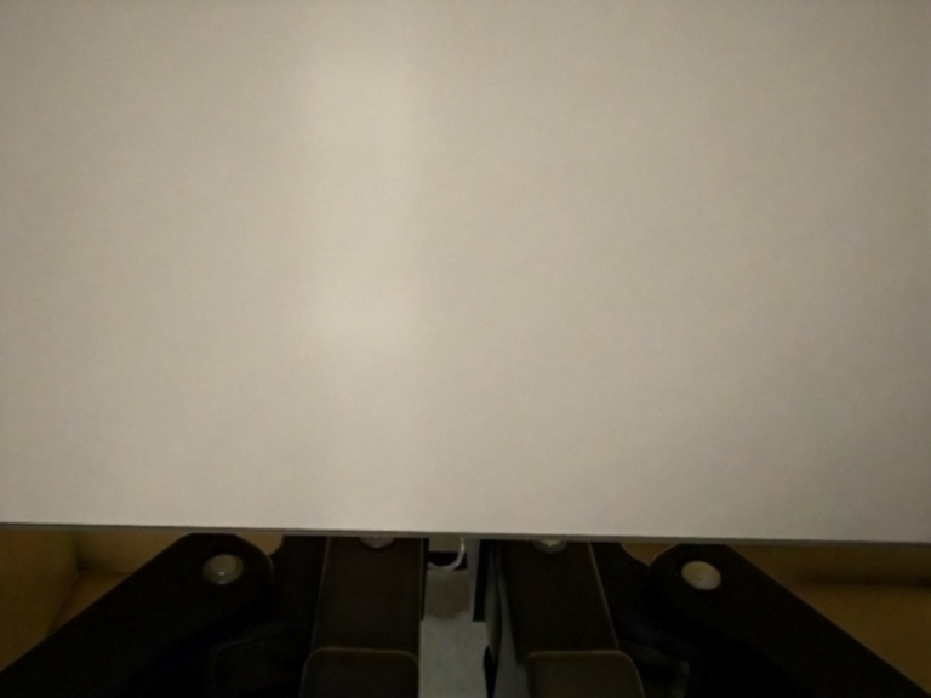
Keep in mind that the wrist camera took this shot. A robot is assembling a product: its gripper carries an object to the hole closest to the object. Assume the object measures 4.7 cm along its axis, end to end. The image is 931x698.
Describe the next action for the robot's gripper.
Tilt the object's tail end 8 deg towards the camera, pivoting on its leading end. Move the object 4 mm away from the camera. Then guide it straight in.
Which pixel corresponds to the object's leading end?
[436, 571]
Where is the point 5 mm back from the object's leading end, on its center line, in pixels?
[438, 545]
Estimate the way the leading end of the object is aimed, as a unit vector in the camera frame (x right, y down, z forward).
[-0.07, 0.97, 0.24]
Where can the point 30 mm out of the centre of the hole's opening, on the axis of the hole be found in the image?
[447, 410]
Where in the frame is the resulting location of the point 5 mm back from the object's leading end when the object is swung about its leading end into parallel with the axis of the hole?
[438, 547]
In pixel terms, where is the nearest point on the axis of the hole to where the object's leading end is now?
[436, 558]
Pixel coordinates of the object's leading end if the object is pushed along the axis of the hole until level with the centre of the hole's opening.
[436, 574]
